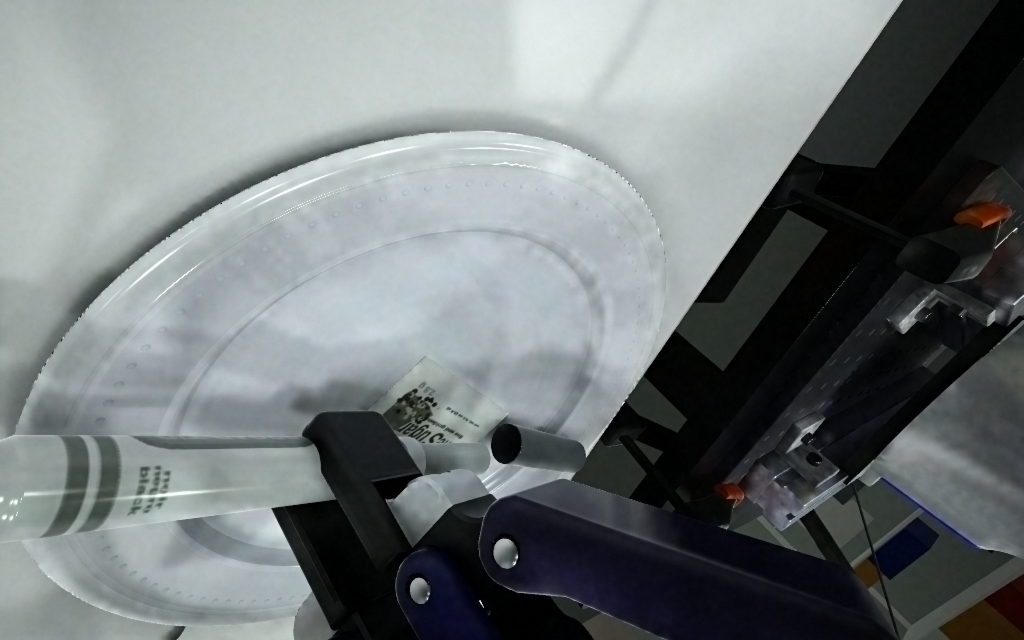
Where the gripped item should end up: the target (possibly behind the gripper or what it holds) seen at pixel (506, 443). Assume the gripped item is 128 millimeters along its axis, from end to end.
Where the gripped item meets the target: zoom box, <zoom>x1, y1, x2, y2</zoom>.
<zoom>380, 370, 550, 540</zoom>
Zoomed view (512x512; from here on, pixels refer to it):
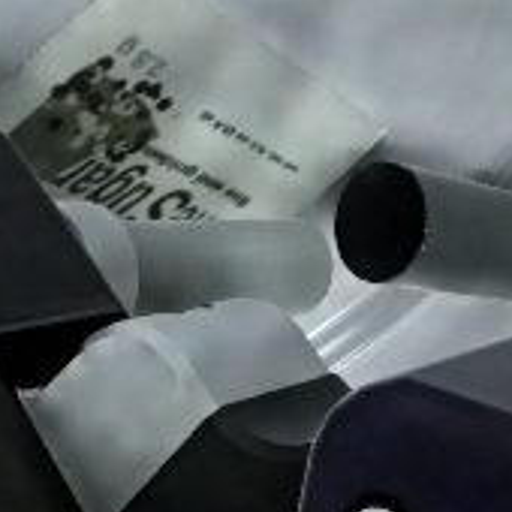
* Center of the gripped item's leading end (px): (293, 266)
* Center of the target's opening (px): (379, 220)
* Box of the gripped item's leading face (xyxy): [254, 218, 333, 316]
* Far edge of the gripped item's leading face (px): (254, 260)
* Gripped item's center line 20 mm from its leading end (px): (185, 273)
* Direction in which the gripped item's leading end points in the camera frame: [0.49, 0.21, 0.85]
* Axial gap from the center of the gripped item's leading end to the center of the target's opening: 0.0119 m
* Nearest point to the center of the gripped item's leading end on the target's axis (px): (314, 208)
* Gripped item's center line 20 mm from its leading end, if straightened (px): (165, 247)

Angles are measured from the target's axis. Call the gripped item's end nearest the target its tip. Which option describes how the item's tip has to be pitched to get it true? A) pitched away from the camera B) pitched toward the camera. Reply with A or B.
B

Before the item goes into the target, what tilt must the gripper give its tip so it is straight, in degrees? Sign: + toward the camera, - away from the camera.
+10°

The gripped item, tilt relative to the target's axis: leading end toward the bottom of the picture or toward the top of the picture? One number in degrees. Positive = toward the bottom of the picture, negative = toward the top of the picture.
-6

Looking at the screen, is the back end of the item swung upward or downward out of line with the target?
downward
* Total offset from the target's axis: 0.0070 m
